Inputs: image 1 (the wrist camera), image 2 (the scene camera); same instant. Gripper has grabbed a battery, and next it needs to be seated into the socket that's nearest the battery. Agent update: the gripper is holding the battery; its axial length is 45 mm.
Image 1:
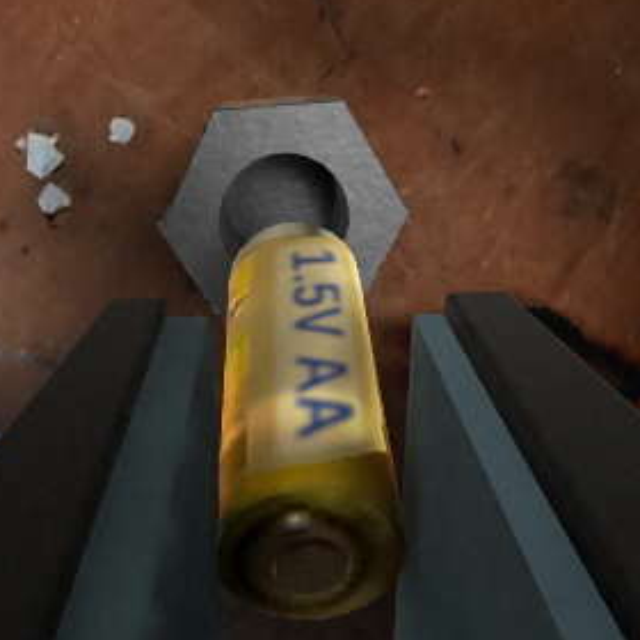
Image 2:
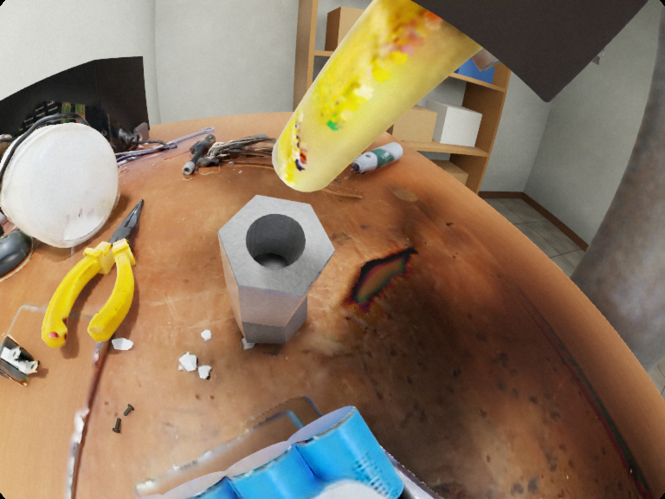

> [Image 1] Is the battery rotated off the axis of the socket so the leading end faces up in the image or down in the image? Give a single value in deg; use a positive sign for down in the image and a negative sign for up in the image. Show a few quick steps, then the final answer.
Leading end at x=293, y=280
30 mm back along its center line: x=304, y=444
If it were straight, that would be at x=304, y=356
The difference has a component of 92.6 px down in the image
At about 11.44 px/mm, that's 92.6 / 11.44 = 8.1 mm
Its back end leans asin(8.1 / 30) = 16° that way, so its leading end points up in the image
So: -16
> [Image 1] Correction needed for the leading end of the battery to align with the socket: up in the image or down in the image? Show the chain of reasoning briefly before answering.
Leading end at x=293, y=280, socket at x=284, y=222
Gap along the axis ≈ 33.3 mm
Pushed straight in, it lands at x=286, y=233
Its miss has a component of 11.6 px down in the image
Scale that way ≈ 7.14 px/mm
Offset = 11.6 / 7.14 = 1.6 mm
So: up
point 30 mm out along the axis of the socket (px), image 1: x=289, y=260
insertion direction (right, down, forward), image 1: [0.02, -0.40, 0.91]
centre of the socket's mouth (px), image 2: x=277, y=240
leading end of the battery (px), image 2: x=304, y=163
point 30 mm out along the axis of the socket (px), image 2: x=294, y=171
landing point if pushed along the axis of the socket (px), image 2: x=282, y=242
